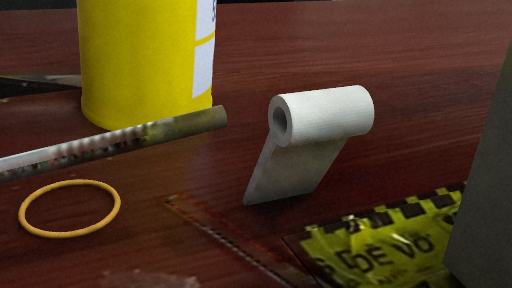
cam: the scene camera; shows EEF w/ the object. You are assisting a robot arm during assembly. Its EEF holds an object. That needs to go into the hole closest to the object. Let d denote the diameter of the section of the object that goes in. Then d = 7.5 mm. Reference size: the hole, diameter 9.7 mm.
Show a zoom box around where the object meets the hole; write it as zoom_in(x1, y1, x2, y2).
zoom_in(130, 0, 370, 240)
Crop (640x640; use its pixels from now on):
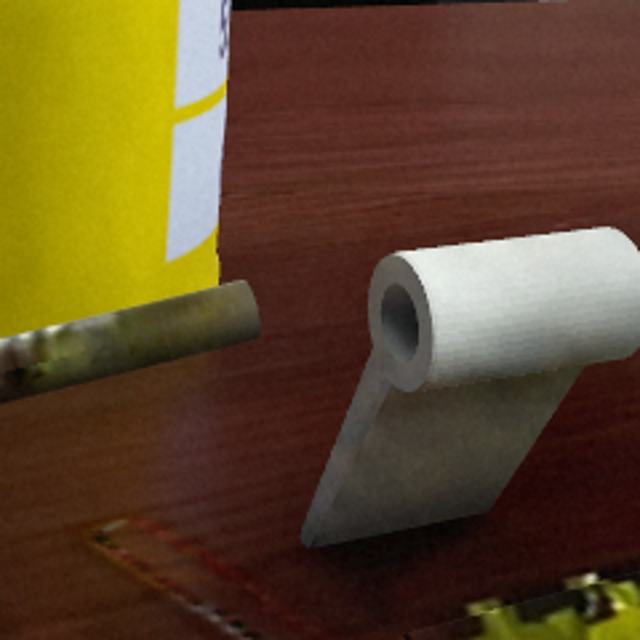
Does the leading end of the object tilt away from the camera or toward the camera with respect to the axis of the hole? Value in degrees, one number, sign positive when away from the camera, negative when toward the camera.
-7
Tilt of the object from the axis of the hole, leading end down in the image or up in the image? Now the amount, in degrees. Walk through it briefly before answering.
Leading end at (250, 309)
20 mm back along its center line: (88, 350)
If it were straight, that would be at (89, 330)
The difference has a component of 19.3 px down in the image
At about 8.66 px/mm, that's 19.3 / 8.66 = 2.2 mm
Its back end leans asin(2.2 / 20) = 6° that way, so its leading end points up in the image
=> 6° up
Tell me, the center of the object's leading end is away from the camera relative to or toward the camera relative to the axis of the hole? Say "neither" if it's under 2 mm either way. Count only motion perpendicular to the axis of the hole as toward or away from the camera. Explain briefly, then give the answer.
Leading end at (250, 309), hole at (399, 323)
Gap along the axis ≈ 15.8 mm
Pushed straight in, it lands at (367, 294)
Its miss has a component of 27.3 px away from the camera
Scale that way ≈ 3.66 px/mm
Offset = 27.3 / 3.66 = 7.5 mm
=> away
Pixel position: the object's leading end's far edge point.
(242, 310)
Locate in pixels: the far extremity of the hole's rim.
(381, 325)
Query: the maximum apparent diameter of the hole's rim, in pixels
81
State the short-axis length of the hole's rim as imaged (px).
37
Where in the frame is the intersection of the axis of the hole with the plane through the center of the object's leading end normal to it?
(278, 340)
